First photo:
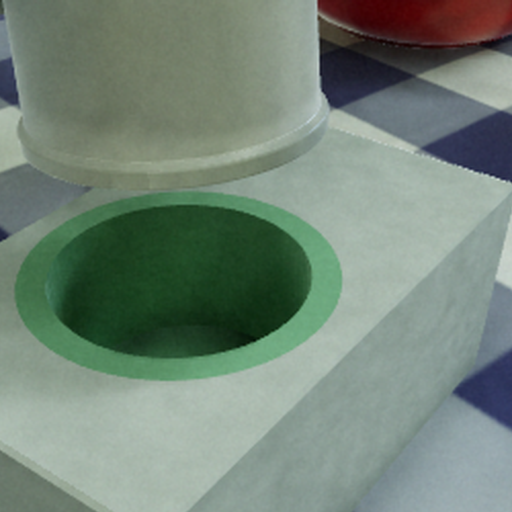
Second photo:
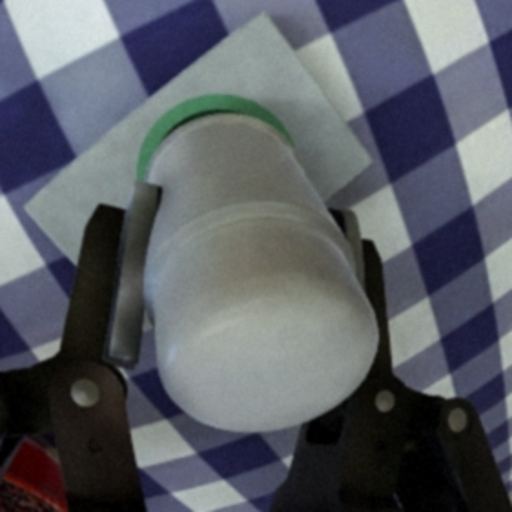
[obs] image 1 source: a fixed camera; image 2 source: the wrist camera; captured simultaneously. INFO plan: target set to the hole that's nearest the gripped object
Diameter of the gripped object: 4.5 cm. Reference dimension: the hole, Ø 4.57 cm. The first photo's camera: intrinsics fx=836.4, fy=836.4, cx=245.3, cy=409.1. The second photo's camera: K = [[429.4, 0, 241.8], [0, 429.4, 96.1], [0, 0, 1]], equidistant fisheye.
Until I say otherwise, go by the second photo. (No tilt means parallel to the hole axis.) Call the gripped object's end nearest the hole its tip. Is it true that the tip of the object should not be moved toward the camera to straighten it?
Yes

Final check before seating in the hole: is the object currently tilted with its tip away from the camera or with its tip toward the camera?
It is tilted with its tip 6° toward the camera.

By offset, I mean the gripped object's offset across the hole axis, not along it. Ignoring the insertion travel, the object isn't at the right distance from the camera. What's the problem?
It's too close to the camera.

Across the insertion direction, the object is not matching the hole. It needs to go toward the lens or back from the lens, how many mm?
Back from the lens, 3.3 mm.

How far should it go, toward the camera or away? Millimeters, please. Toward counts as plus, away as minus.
-3.3 mm
